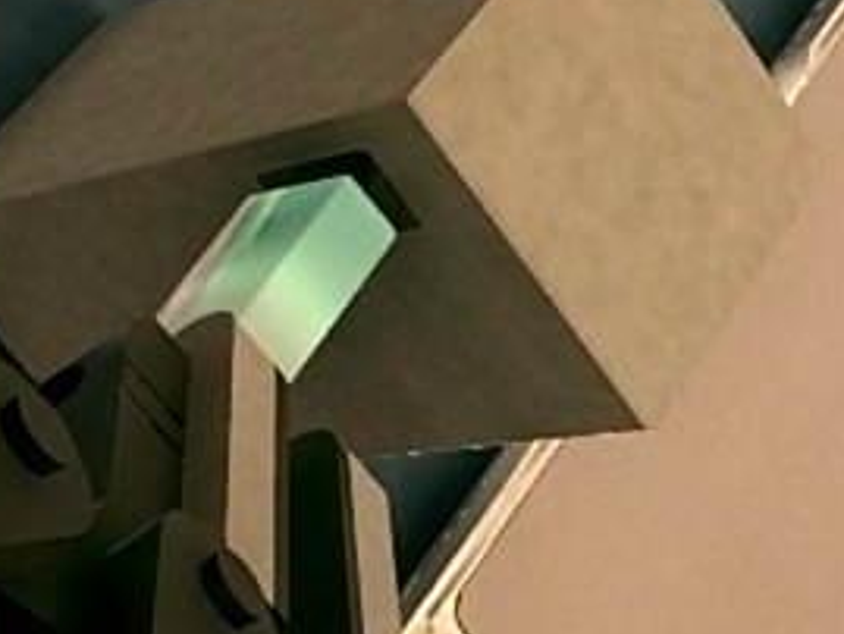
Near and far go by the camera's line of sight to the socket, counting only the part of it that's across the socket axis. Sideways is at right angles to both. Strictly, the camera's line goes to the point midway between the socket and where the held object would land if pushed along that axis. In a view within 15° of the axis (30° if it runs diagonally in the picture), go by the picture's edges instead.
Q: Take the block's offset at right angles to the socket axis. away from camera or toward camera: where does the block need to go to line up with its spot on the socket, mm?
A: away from camera, 2.1 mm

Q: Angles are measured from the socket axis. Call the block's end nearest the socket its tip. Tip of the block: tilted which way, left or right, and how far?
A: 2.4° to the left

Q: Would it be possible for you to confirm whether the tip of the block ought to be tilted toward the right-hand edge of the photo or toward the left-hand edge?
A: It ought to be tilted toward the right-hand edge.

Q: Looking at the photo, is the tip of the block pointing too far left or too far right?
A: It's pointing too far left.
